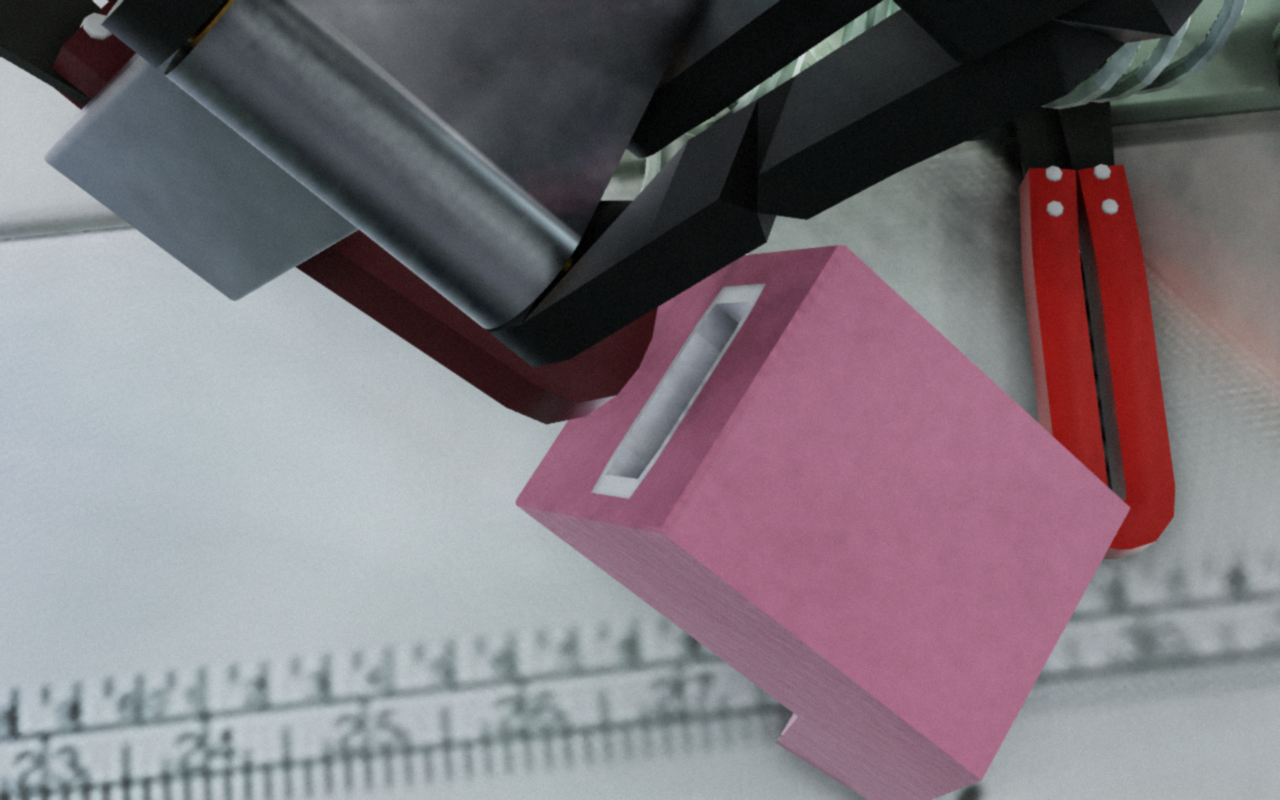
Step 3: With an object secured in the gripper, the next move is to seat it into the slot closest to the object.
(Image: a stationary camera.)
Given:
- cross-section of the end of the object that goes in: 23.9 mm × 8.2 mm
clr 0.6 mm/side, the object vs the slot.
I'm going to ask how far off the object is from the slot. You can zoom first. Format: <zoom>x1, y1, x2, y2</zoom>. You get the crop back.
<zoom>450, 140, 860, 550</zoom>
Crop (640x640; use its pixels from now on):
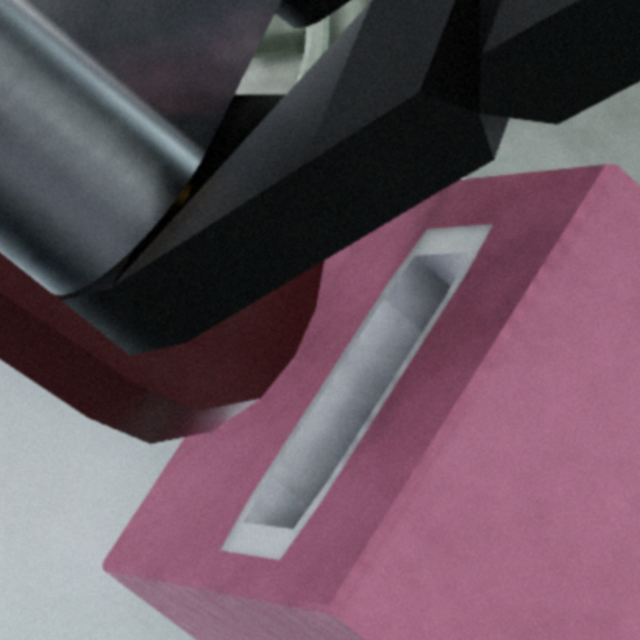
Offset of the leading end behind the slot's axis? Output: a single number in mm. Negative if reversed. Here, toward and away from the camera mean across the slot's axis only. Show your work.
Leading end at (280, 349), slot at (356, 387)
Gap along the axis ≈ 6.9 mm
Pushed straight in, it lands at (347, 404)
Its miss has a component of 4.0 px toward the viewer
Scale that way ≈ 5.31 px/mm
Offset = 4.0 / 5.31 = 0.8 mm
=> -0.8
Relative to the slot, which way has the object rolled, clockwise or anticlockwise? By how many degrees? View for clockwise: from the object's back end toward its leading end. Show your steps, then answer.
Across its leading end, its midline runs from (245, 428) to (314, 273)
Matched to the slot, that would run from (229, 435) to (330, 265)
So it's rolled about 20° anticlockwise
=> Anticlockwise, 20 deg
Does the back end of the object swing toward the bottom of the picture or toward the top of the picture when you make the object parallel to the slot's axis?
Up
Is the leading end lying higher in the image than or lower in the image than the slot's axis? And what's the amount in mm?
Lower, 1.4 mm
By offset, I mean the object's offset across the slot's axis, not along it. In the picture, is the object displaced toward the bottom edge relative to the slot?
Yes
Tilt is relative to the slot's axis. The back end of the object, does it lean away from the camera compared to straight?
Yes
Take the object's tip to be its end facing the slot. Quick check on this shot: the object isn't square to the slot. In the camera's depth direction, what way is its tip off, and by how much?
Toward the camera, 6°
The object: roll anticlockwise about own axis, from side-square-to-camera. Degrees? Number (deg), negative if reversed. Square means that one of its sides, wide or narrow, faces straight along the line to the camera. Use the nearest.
35
